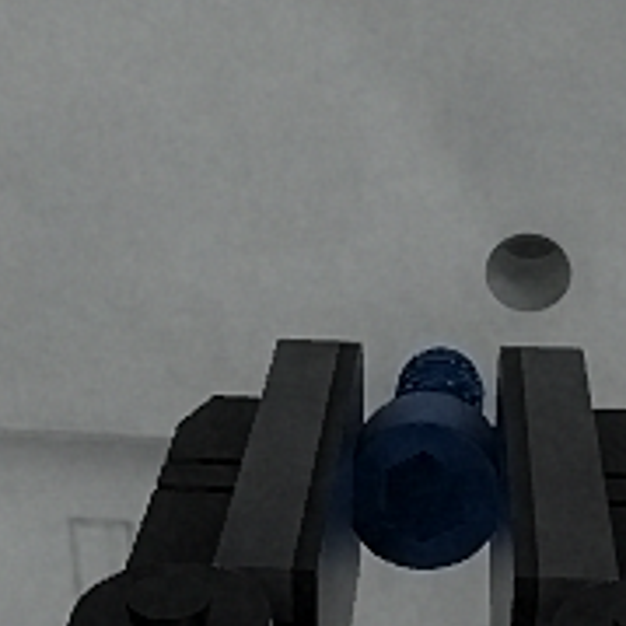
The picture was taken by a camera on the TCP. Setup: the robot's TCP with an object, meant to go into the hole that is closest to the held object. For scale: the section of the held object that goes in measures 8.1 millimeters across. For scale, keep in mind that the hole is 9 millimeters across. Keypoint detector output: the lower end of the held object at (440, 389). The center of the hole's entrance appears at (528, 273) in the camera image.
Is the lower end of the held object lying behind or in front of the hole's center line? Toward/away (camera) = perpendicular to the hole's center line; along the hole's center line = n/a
behind
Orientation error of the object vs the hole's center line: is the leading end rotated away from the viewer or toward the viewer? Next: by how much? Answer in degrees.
10 degrees away
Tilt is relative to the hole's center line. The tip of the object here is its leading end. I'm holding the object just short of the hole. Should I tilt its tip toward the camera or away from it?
Toward the camera.
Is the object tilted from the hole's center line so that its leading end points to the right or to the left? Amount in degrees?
0 degrees
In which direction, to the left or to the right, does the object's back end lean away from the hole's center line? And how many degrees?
0 degrees
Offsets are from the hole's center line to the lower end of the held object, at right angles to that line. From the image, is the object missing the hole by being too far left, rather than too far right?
Yes
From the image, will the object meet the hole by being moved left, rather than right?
No
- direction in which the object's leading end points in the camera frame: [0.12, -0.34, 0.93]
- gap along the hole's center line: 24.4 mm
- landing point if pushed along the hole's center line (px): (454, 281)
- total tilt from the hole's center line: 10 degrees
